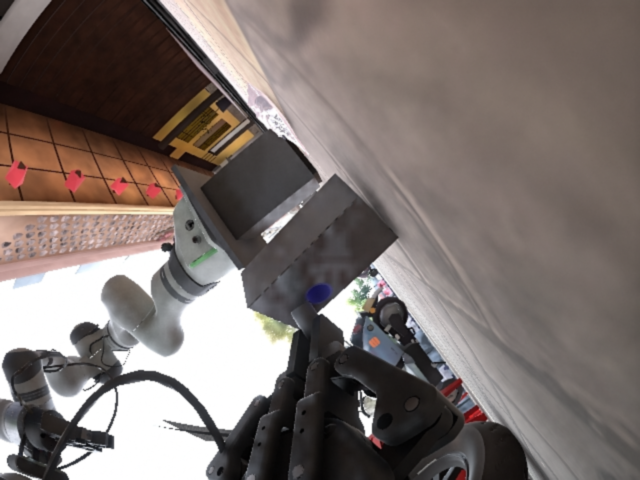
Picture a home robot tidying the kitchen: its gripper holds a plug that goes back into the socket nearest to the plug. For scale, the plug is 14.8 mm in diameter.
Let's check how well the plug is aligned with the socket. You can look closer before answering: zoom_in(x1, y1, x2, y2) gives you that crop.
zoom_in(220, 240, 330, 350)
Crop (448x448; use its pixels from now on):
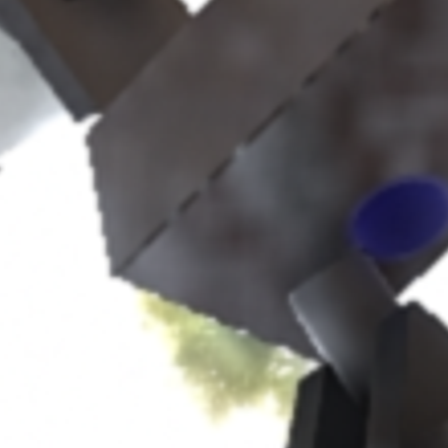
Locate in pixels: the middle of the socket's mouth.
(402, 219)
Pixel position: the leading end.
(323, 267)
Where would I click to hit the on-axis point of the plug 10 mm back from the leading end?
(357, 320)
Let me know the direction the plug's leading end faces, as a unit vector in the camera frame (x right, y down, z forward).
[-0.54, -0.79, 0.28]
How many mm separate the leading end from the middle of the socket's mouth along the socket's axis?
3.0 mm
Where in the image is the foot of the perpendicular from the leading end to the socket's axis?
(408, 232)
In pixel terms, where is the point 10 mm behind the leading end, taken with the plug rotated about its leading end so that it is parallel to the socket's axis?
(341, 313)
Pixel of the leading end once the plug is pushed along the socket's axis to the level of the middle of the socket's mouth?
(318, 254)
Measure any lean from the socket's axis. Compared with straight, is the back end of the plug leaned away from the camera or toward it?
Away from the camera
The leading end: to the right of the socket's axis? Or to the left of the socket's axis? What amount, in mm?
14.6 mm left
